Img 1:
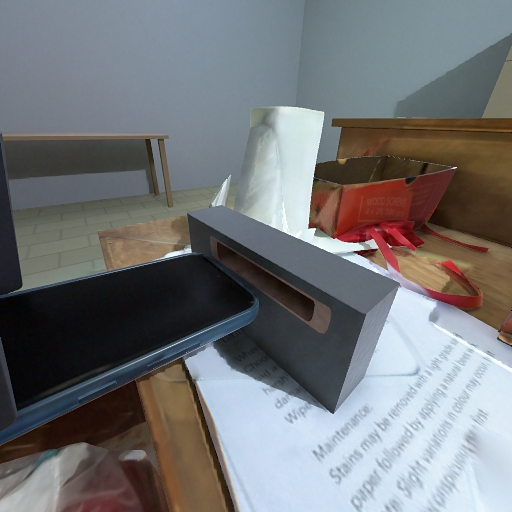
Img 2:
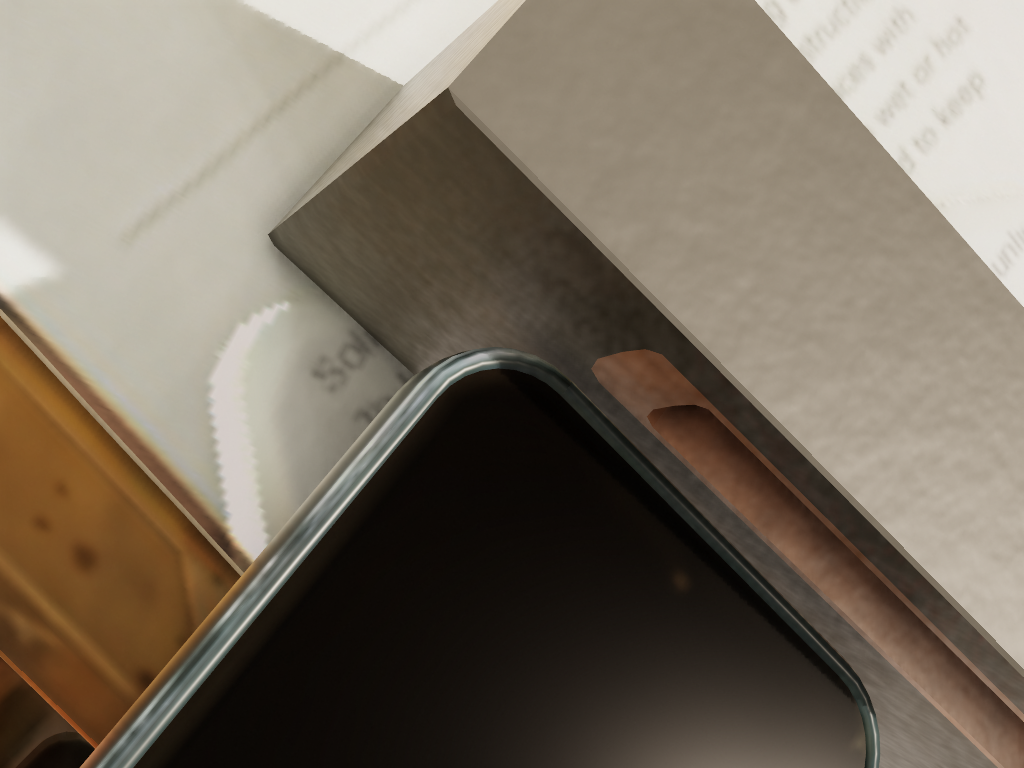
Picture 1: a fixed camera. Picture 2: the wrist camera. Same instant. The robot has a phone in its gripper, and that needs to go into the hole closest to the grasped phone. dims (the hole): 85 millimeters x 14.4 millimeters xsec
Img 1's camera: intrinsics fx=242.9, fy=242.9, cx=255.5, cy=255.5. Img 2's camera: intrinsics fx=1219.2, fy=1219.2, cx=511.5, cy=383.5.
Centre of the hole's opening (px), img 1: (256, 275)
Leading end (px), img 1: (229, 277)
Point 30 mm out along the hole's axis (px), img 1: (213, 295)
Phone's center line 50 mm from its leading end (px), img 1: (155, 302)
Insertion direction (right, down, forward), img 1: [0.75, -0.30, 0.58]
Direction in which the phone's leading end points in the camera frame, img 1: [0.77, -0.22, 0.60]
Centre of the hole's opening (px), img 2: (896, 631)
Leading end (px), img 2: (696, 524)
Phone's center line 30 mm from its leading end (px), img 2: (567, 719)
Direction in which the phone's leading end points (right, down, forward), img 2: [0.57, -0.72, 0.41]
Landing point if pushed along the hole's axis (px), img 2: (709, 506)
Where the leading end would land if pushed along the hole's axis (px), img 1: (232, 276)

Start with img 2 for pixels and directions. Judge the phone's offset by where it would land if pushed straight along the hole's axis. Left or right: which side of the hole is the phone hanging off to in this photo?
left

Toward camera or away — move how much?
2.1 mm away from the camera.

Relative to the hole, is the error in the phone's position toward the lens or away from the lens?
Toward the lens

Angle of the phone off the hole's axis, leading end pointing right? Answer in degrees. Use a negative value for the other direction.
-1

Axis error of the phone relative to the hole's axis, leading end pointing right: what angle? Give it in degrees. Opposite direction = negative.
-1

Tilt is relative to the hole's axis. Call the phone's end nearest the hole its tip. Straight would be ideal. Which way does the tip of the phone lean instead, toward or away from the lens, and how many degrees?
Away from the lens, 5°

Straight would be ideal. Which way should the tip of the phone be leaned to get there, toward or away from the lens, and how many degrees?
Toward the lens, 5°

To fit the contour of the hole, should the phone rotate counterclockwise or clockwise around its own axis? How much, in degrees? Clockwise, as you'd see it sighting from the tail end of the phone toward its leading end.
0°

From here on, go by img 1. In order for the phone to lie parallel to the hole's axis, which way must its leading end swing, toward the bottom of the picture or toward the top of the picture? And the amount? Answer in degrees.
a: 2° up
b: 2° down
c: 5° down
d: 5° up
d
